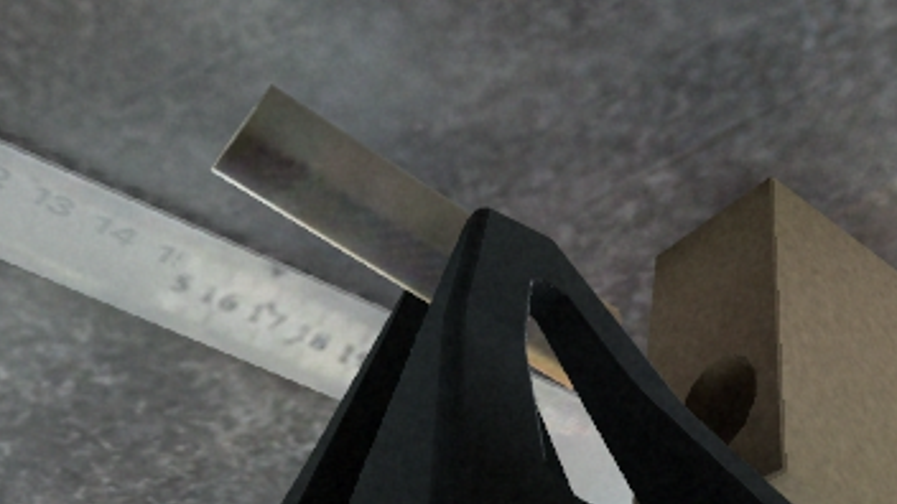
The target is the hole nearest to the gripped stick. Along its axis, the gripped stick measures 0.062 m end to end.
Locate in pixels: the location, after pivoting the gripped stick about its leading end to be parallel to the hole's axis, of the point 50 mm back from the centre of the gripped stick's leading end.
(318, 171)

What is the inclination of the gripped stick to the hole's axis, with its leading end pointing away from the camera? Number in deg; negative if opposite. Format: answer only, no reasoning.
0.1

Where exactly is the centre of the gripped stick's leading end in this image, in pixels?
(593, 348)

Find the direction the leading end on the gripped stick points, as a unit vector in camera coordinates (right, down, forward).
[0.78, 0.57, 0.27]

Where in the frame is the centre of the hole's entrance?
(716, 404)

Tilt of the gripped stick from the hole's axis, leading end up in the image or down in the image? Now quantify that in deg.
up, 0.7°

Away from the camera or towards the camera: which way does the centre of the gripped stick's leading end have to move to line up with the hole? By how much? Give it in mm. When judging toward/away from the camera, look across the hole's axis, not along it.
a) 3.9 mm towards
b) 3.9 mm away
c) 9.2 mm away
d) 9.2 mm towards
d

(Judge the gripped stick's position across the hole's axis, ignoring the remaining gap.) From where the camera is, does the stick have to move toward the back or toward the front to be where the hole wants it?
front

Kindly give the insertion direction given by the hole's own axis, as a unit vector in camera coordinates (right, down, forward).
[0.77, 0.58, 0.27]

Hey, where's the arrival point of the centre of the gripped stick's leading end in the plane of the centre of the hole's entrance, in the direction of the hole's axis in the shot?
(678, 403)
